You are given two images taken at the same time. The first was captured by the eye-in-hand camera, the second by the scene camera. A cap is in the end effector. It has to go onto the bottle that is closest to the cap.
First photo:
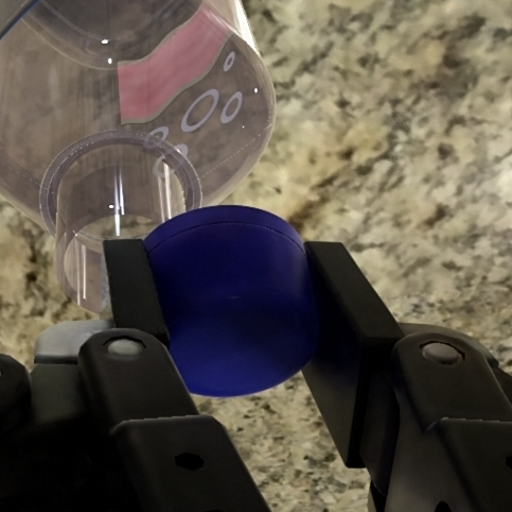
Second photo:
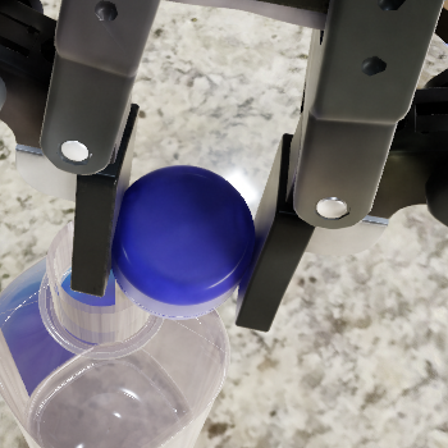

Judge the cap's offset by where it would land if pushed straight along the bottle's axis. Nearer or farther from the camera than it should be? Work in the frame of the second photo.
farther
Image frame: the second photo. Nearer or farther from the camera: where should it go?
nearer
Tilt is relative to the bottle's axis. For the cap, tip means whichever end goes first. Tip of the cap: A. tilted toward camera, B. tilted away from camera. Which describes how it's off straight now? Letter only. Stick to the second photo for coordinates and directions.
B
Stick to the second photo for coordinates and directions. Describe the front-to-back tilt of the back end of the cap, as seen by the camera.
Leaning toward the camera
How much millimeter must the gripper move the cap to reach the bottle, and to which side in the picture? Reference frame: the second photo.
17 mm to the left
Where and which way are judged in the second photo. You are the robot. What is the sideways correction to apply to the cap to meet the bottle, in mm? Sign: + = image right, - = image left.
-17 mm
